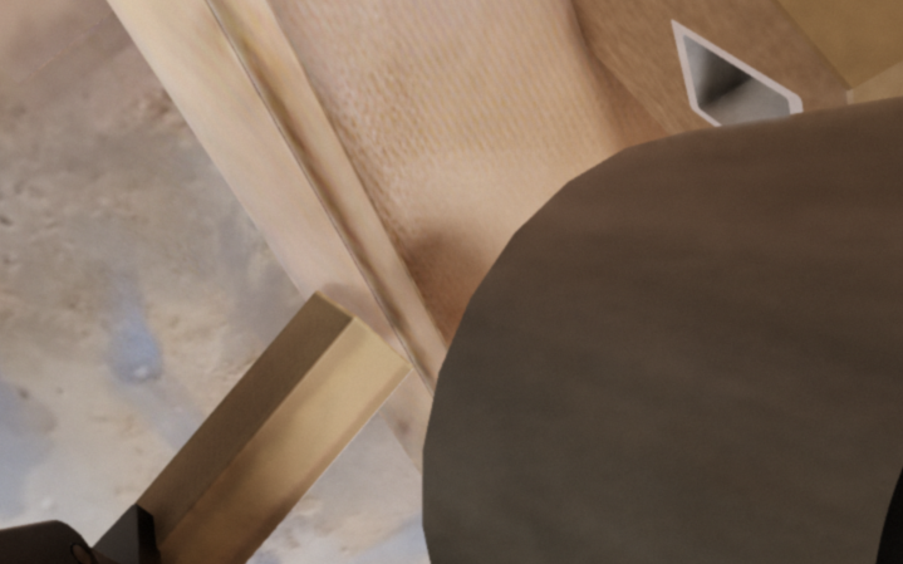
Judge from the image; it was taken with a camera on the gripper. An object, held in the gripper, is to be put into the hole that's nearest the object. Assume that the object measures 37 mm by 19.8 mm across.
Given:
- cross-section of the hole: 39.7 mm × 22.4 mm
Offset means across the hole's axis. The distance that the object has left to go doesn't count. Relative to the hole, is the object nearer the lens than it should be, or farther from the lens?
Nearer

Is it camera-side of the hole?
Yes.

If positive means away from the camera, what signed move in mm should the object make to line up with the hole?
+4.2 mm

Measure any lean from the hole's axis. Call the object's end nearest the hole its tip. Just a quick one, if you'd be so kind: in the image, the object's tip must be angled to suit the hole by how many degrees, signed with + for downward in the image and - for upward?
+19°

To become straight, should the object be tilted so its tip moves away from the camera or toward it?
It should be tilted so its tip moves toward the camera.

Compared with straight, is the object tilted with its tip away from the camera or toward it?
It's tilted with its tip away from the camera.

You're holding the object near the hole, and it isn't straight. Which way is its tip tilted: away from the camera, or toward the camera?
away
